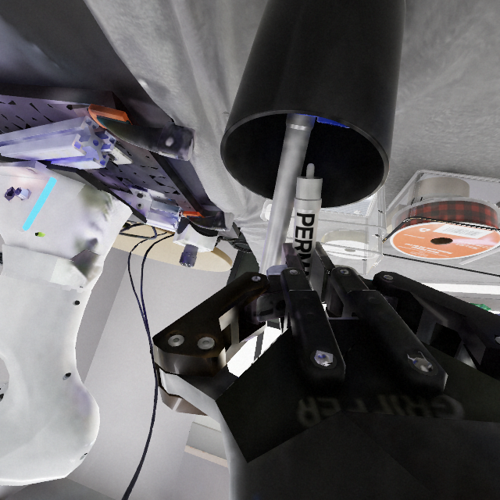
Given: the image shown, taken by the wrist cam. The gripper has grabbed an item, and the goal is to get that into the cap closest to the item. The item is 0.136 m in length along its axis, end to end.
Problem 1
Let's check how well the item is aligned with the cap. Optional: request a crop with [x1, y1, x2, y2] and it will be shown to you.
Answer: [220, 100, 390, 270]
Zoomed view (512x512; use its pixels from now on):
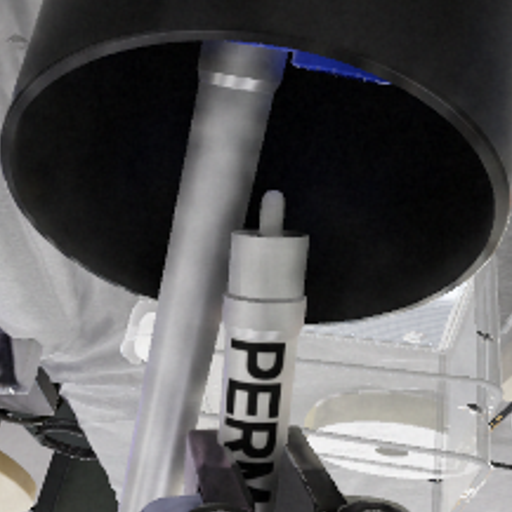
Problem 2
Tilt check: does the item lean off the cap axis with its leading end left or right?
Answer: Left
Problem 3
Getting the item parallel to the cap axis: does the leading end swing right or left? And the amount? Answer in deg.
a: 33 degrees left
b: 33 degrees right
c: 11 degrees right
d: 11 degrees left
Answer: c
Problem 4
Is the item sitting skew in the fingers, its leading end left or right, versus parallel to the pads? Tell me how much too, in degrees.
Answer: 0 degrees
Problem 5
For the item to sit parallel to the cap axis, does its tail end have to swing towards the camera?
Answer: No
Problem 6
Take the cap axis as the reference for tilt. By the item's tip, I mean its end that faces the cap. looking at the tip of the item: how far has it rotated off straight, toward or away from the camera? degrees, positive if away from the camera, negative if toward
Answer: +2°
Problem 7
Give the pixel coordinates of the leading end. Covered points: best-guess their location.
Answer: [274, 190]
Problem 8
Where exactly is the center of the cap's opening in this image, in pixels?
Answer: [340, 74]
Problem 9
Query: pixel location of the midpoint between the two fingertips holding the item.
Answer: [241, 471]
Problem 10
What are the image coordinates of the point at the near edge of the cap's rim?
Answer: [341, 73]
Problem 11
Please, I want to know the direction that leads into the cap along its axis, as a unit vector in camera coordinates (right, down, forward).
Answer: [0.18, -0.88, -0.44]
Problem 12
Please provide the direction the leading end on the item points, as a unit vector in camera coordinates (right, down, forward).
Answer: [0.01, -0.93, -0.37]
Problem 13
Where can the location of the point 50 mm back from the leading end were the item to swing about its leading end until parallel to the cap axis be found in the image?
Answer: [204, 437]
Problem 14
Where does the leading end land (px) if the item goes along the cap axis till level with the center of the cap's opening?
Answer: [308, 66]
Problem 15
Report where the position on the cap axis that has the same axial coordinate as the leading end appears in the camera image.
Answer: [305, 191]
